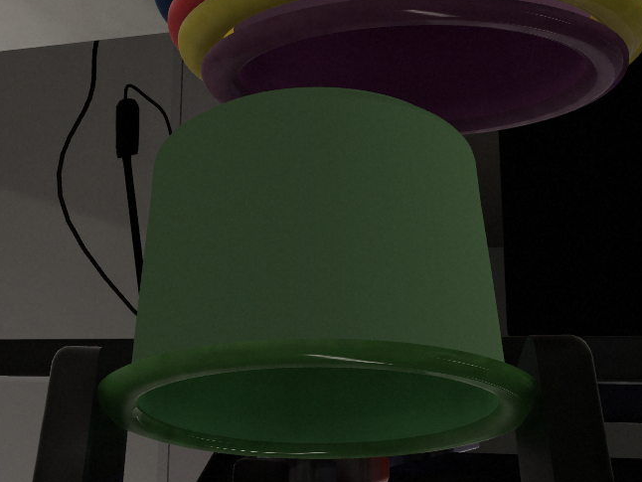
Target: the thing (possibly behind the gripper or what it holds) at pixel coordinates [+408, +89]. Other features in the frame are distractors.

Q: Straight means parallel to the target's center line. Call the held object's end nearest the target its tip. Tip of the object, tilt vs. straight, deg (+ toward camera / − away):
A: -14°

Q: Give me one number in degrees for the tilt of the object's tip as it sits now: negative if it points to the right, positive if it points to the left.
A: +2°

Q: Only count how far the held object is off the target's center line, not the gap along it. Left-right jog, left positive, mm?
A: -13.6 mm

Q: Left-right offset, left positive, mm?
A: 13.6 mm
